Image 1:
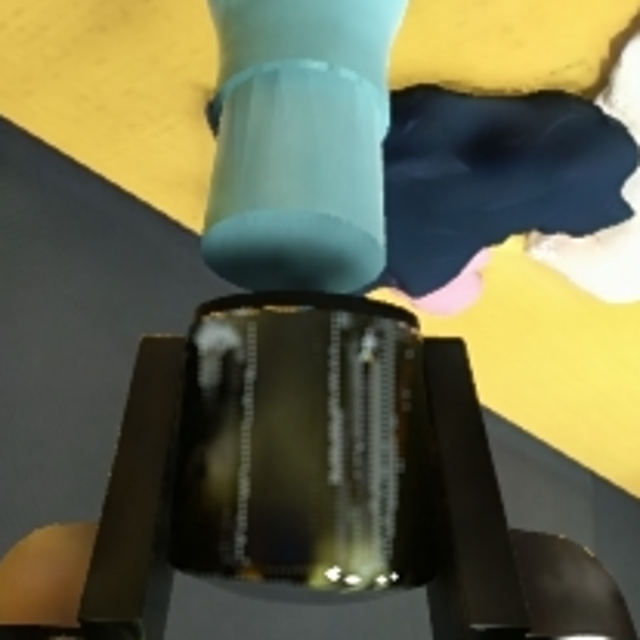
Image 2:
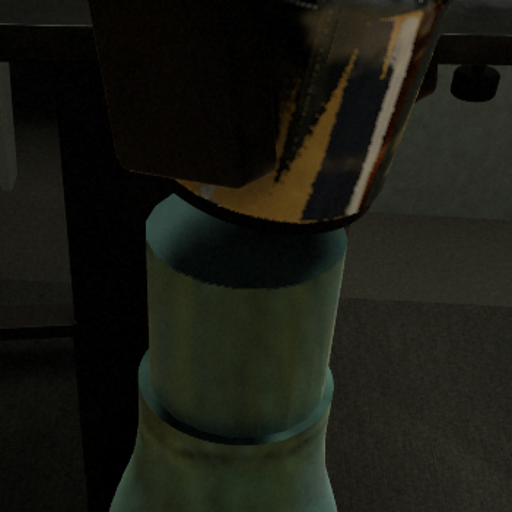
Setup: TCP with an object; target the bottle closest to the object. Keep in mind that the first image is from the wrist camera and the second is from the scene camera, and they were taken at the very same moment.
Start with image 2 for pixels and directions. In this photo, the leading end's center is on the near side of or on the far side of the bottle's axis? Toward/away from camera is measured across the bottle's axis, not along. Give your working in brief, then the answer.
Image 2: leading end at (261,160), bottle at (246,229)
Image 1: leading end at (305,319), bottle at (291,259)
Let g be the gap along the axis, d the offset away from image 2's camera, and s the offset to the right in image 2
s ≈ 1.4 mm
In image 2 it looks 10.3 mm out along the axis: 0.86 g + 0.52 d = 10.3
In image 1 it looks 9.3 mm out along the axis: 0.89 g - 0.27 d + 0.37 s = 9.3
Solving: g = 10.6 mm, d = 2.3 mm
Final answer: far side

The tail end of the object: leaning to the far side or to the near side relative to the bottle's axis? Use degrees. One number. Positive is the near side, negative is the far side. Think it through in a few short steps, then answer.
If it were straight, the object would be seen about 63° from end-on
It's seen about 58° from end-on
Its tail end leans 63 - 58 = 5° to the near side, so its leading end points to the far side
Final answer: +5

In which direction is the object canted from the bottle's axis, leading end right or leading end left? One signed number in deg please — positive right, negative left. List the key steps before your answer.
Leading end at (261,160)
20 mm back along its center line: (291,31)
If it were straight, that would be at (273,22)
The difference has a component of 18.7 px right
At about 7.39 px/mm, that's 18.7 / 7.39 = 2.5 mm
Its tail end leans asin(2.5 / 20) = 7° that way, so its leading end points left
Final answer: -7
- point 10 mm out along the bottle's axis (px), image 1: (288,315)
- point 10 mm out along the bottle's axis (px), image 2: (251,171)
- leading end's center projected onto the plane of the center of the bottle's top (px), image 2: (256,222)
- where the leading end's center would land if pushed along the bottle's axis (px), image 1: (307,260)
